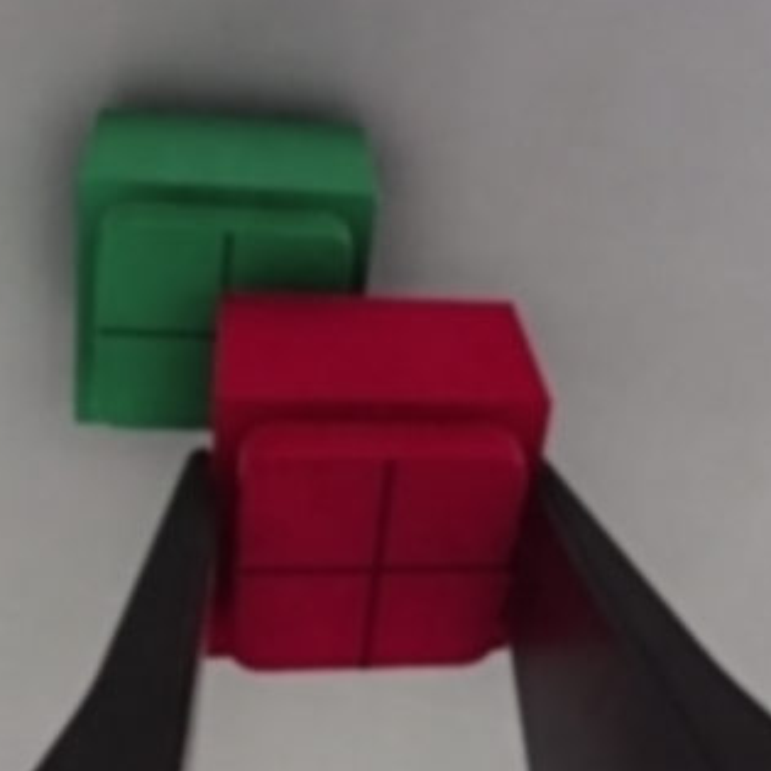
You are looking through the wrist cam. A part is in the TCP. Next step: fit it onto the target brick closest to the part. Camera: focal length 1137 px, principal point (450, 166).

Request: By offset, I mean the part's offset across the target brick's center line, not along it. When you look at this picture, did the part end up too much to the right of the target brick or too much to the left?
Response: right
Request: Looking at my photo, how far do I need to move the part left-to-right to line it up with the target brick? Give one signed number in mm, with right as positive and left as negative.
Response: -14.5 mm
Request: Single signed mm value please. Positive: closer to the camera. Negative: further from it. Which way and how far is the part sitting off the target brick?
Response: -11.2
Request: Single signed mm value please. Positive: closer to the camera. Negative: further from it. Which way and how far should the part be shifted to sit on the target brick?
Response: 11.2
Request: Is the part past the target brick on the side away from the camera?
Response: Yes
